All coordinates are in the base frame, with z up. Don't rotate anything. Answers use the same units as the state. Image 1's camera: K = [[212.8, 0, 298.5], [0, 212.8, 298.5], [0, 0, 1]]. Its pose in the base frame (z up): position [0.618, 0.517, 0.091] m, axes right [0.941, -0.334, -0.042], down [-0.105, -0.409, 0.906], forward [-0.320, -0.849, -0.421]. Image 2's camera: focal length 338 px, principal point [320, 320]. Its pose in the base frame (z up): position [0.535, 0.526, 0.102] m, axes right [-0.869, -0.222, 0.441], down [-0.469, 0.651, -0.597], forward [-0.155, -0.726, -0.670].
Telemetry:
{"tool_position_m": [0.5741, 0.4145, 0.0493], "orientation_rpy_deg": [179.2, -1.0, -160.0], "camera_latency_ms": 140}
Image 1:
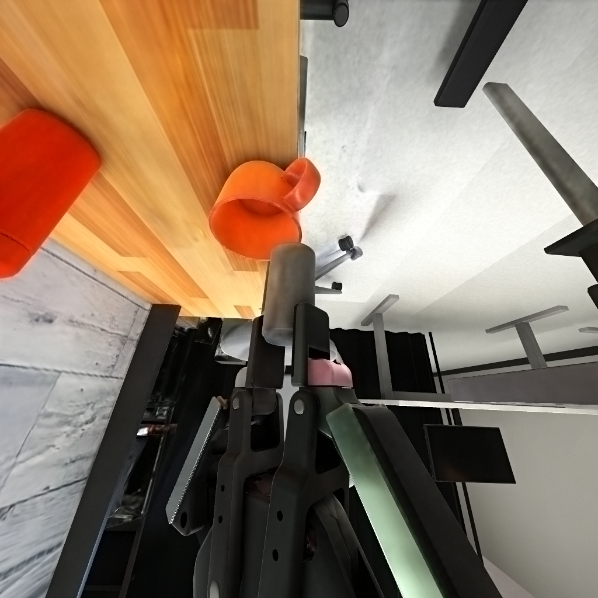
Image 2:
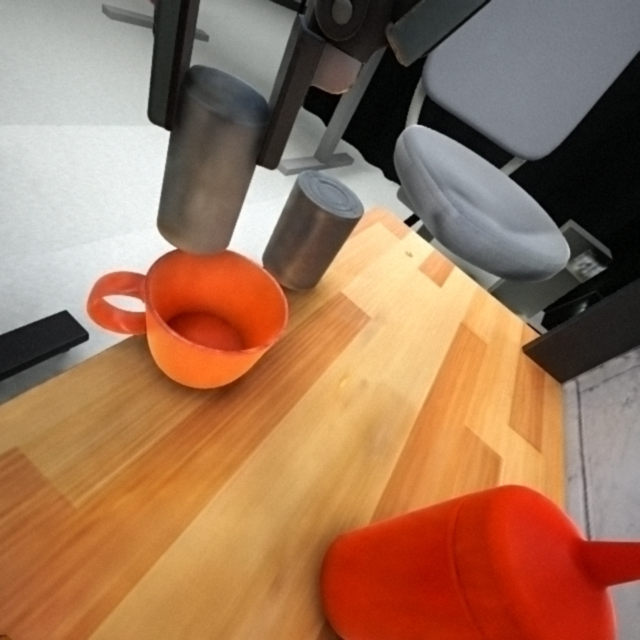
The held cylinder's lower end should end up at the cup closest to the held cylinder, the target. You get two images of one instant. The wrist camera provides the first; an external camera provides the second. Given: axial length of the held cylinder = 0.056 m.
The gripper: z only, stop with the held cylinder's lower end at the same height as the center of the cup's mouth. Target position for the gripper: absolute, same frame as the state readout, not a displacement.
[0.5741, 0.4145, 0.0370]
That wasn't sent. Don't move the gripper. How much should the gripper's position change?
[0.0000, 0.0000, 0.0000]
